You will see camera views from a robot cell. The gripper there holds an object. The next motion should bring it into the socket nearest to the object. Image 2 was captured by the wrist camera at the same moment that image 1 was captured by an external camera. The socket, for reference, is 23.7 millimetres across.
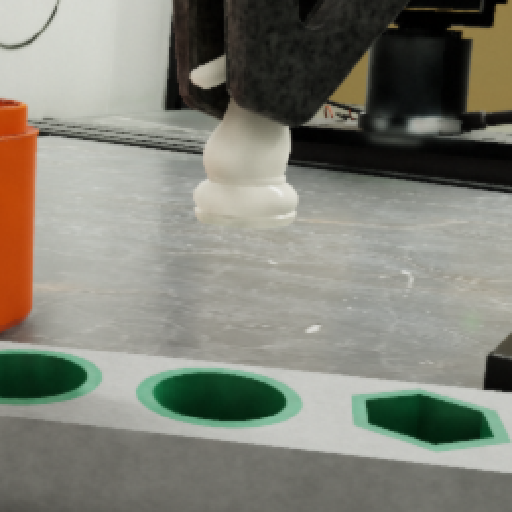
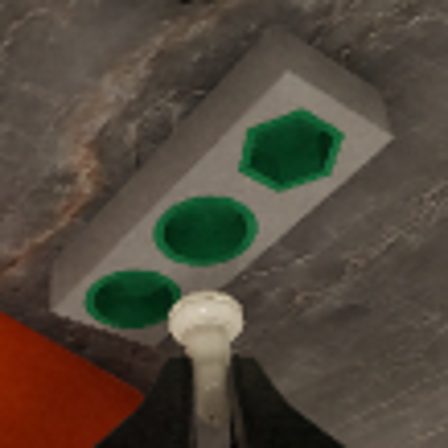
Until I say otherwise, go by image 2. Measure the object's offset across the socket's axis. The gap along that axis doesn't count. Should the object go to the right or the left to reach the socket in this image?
The right
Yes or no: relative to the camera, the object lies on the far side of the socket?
No
